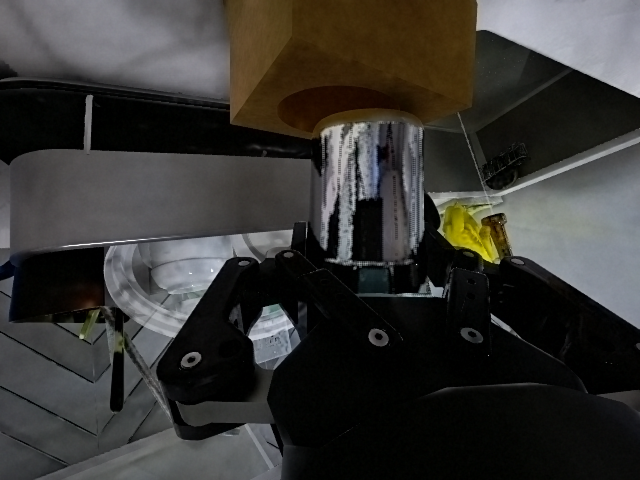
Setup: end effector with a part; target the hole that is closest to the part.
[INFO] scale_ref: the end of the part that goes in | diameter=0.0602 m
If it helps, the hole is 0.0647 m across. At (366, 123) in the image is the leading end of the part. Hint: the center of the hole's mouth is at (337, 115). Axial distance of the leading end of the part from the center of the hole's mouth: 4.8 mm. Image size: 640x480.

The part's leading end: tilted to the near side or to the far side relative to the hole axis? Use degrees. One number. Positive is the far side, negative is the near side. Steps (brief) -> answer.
If it were straight, the part would be seen about 71° from end-on
It's seen about 75° from end-on
Its back end leans 75 - 71 = 4° to the far side, so its leading end points to the near side
Final answer: -4

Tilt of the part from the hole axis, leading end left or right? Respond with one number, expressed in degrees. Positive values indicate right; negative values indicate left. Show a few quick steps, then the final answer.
Leading end at (366, 123)
50 mm back along its center line: (364, 218)
If it were straight, that would be at (363, 218)
The difference has a component of 1.1 px right
At about 1.84 px/mm, that's 1.1 / 1.84 = 0.6 mm
Its back end leans asin(0.6 / 50) = 1° that way, so its leading end points left
Final answer: -1
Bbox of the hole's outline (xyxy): [277, 85, 399, 134]
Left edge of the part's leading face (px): (316, 125)
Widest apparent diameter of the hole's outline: 123 px
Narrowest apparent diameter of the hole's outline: 49 px
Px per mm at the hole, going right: 1.9
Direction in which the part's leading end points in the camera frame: [0.00, -0.99, -0.13]
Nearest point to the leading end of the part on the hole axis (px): (337, 124)
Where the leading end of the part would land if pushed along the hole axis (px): (366, 114)
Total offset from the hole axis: 15.6 mm
